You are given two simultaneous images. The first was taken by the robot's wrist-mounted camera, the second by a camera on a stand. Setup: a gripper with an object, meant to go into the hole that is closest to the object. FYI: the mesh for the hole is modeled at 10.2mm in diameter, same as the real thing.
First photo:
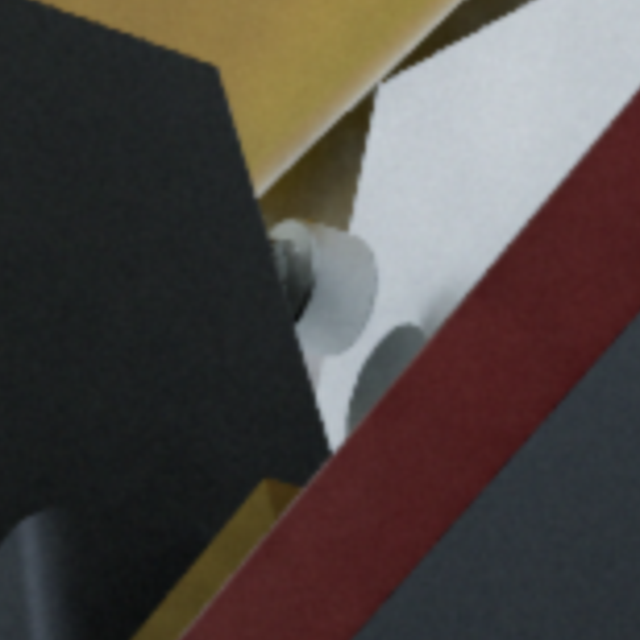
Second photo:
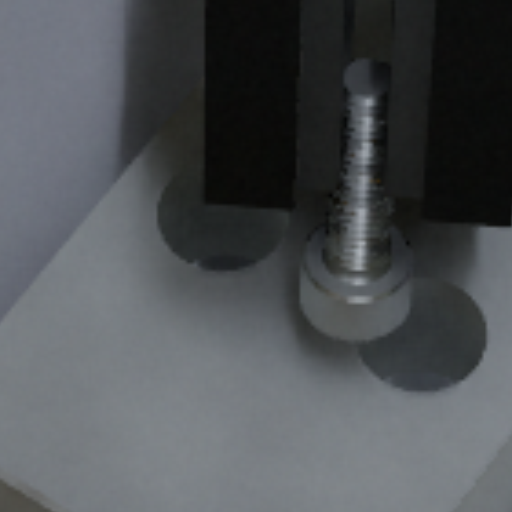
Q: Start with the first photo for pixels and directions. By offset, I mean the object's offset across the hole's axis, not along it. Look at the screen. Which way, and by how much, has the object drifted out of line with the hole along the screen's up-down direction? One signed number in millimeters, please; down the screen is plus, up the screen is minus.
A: -5 mm
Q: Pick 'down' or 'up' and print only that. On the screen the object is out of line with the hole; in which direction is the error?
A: up
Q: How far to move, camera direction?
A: 2 mm away from the camera.
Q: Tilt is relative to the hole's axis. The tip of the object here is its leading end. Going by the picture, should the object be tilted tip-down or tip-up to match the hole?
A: tip-down
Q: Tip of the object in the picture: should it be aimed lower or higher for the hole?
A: lower
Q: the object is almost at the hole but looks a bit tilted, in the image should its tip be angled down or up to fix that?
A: its tip should be angled down.
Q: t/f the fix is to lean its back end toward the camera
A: false
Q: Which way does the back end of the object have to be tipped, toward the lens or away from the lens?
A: Away from the lens
